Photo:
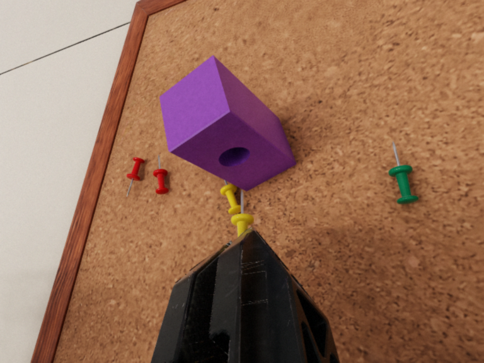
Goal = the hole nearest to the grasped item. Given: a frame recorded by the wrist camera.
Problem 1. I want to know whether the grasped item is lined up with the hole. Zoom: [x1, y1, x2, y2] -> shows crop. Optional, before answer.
[190, 110, 320, 240]
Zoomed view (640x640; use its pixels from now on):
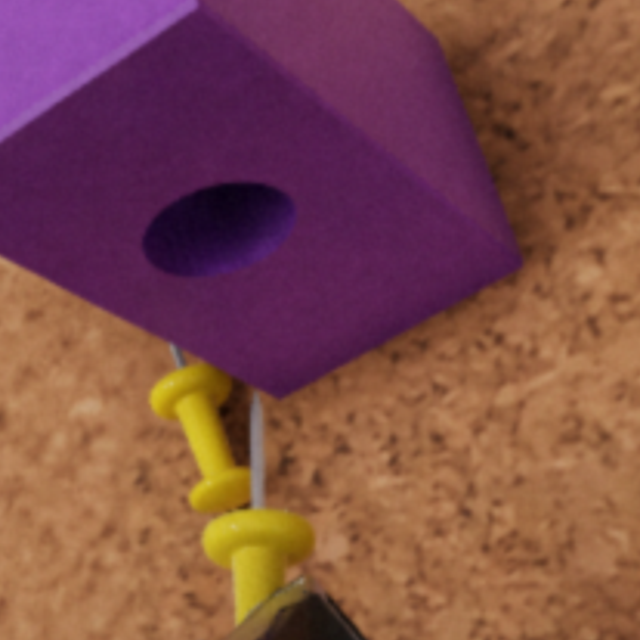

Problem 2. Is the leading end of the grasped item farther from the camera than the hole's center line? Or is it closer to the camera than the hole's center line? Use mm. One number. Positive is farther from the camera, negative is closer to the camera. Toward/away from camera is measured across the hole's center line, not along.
0.1

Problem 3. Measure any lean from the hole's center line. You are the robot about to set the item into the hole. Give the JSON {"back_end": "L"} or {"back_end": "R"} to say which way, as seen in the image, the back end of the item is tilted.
{"back_end": "L"}

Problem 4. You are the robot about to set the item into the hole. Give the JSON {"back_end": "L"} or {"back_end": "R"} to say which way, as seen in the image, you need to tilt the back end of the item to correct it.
{"back_end": "R"}

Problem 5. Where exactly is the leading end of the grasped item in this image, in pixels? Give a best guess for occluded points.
[255, 389]

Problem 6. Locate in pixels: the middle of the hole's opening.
[220, 231]

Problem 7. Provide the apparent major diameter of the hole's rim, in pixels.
158 px

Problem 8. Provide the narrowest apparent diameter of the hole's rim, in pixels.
87 px

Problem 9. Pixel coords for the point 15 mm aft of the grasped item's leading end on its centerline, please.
[260, 579]

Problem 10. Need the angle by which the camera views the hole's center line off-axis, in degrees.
57°

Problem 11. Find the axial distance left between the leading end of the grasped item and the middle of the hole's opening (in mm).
14.2 mm

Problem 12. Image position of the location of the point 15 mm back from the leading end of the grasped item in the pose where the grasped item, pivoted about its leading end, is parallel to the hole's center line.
[307, 574]

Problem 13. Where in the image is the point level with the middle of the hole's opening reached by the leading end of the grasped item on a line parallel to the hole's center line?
[212, 234]

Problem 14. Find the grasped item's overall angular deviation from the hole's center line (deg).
13°
